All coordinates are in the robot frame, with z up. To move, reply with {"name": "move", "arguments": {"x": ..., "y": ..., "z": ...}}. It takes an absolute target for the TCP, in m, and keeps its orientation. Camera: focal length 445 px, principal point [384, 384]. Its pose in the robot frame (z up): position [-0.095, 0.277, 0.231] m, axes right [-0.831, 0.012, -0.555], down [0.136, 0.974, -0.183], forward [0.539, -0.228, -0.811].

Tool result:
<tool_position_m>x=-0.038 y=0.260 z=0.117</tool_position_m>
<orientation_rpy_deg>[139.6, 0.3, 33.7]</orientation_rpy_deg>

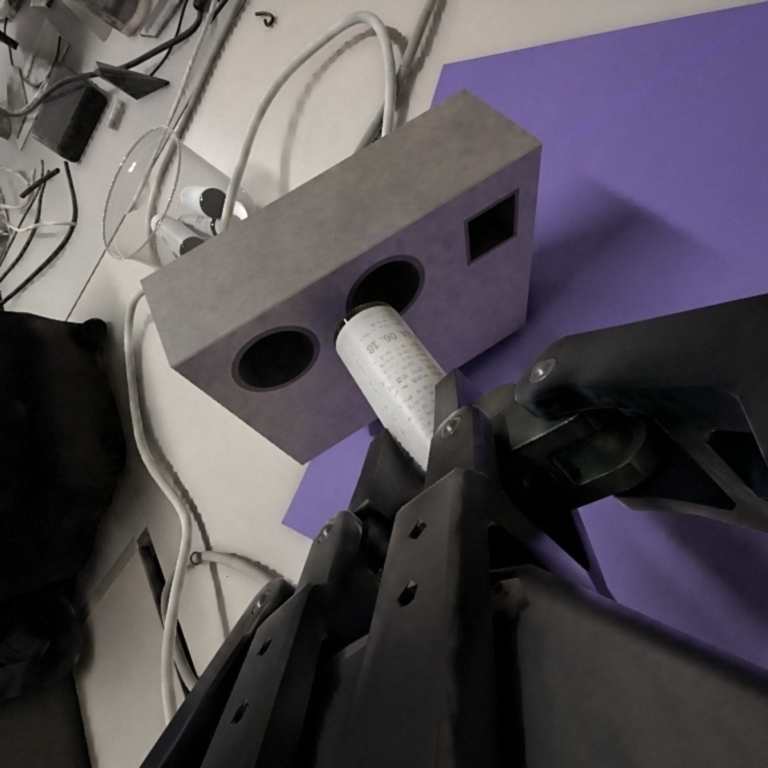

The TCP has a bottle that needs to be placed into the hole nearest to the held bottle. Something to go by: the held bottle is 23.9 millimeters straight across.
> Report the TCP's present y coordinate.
0.260
